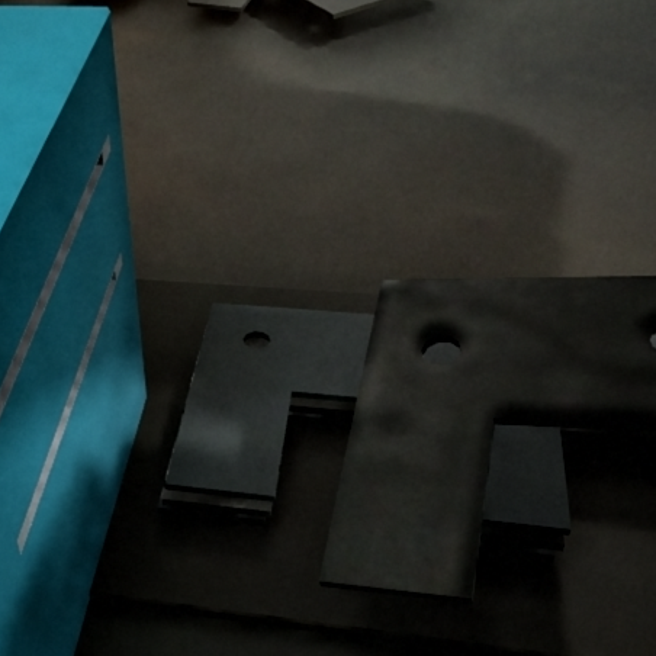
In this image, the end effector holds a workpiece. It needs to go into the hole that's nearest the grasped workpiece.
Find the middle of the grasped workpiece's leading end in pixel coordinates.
x=353, y=420
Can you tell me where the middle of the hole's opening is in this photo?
x=77, y=382
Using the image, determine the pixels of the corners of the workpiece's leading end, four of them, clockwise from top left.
x=381, y=279, x=383, y=286, x=321, y=586, x=318, y=581
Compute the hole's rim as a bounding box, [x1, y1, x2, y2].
[27, 268, 116, 525]
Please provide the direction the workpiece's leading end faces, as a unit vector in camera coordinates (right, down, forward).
[-0.90, -0.04, 0.44]
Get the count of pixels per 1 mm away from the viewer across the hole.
1.8
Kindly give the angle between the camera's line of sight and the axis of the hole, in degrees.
75 degrees
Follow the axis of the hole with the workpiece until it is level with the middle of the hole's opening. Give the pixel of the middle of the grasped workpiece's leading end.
x=80, y=395
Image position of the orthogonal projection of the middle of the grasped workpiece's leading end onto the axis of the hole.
x=355, y=406
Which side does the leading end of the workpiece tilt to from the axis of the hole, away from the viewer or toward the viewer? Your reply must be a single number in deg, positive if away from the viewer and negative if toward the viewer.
14
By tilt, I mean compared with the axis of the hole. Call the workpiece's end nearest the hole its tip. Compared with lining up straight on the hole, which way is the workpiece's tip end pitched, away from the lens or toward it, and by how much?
Away from the lens, 14°
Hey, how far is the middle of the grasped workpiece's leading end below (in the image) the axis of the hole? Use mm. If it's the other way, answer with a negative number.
1.8
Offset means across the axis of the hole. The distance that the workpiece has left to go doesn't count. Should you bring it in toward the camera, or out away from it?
In toward the camera
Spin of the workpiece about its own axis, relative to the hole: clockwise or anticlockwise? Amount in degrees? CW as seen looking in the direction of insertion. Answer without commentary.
anticlockwise, 11 degrees
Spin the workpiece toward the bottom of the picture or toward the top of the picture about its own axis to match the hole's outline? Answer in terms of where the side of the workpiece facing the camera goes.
up
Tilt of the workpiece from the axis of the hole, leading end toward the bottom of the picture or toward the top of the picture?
down
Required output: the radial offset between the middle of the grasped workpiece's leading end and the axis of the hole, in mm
3.1 mm
